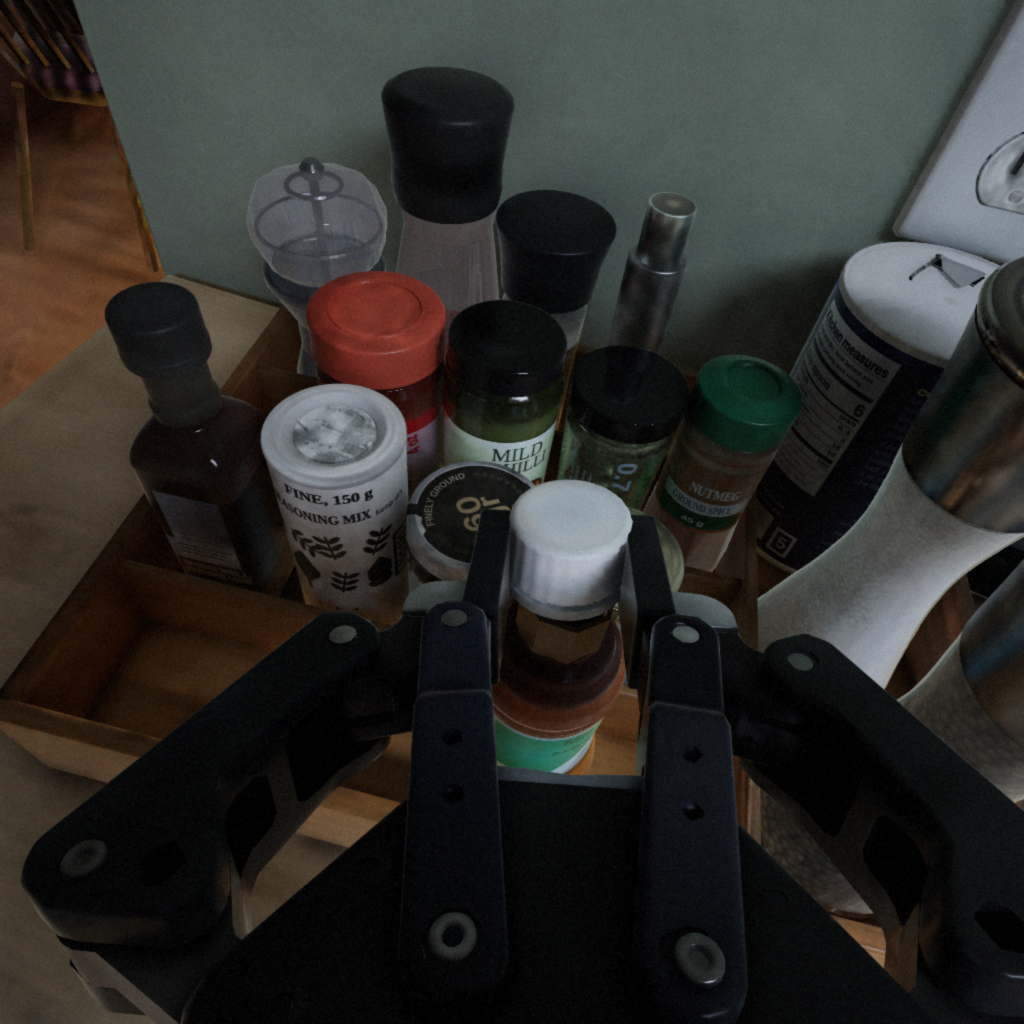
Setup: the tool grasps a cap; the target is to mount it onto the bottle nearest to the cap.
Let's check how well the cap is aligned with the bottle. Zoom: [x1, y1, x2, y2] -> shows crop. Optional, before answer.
[430, 460, 650, 680]
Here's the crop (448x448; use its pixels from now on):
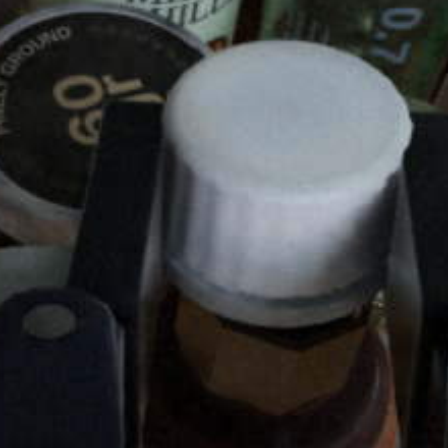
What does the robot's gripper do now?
Swing the cap's rear end 7° right and 10° closer to the camera, pivoting on its leading end. Shift the cap 2 mm right. Then slide it straight on.
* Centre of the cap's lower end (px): [276, 232]
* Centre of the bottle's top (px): [286, 261]
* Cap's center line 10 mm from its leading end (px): [281, 171]
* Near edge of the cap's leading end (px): [246, 325]
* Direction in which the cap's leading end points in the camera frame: [-0.01, 0.76, 0.65]
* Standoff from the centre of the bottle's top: 6 mm
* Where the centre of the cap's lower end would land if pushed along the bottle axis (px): [269, 258]
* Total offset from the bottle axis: 2 mm
